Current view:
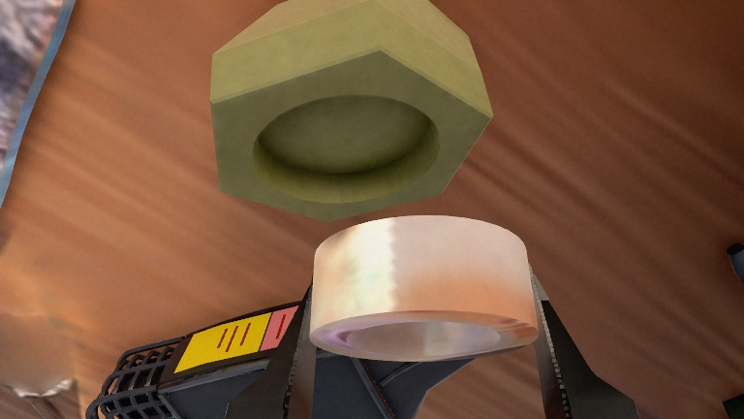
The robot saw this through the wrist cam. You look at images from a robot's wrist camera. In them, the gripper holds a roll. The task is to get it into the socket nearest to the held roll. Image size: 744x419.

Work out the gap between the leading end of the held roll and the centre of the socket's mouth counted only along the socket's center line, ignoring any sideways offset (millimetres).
32.3 mm

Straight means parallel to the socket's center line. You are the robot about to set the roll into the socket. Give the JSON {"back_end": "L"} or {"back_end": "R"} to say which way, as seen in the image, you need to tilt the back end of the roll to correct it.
{"back_end": "R"}

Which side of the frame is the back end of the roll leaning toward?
Left

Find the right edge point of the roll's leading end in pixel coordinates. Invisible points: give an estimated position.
[524, 259]

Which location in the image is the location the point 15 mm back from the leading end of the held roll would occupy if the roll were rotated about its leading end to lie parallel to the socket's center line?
[428, 323]

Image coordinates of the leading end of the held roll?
[418, 261]

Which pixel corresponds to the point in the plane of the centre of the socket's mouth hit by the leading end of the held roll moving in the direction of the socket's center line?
[400, 150]

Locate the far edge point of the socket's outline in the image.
[357, 201]

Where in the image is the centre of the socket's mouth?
[347, 157]
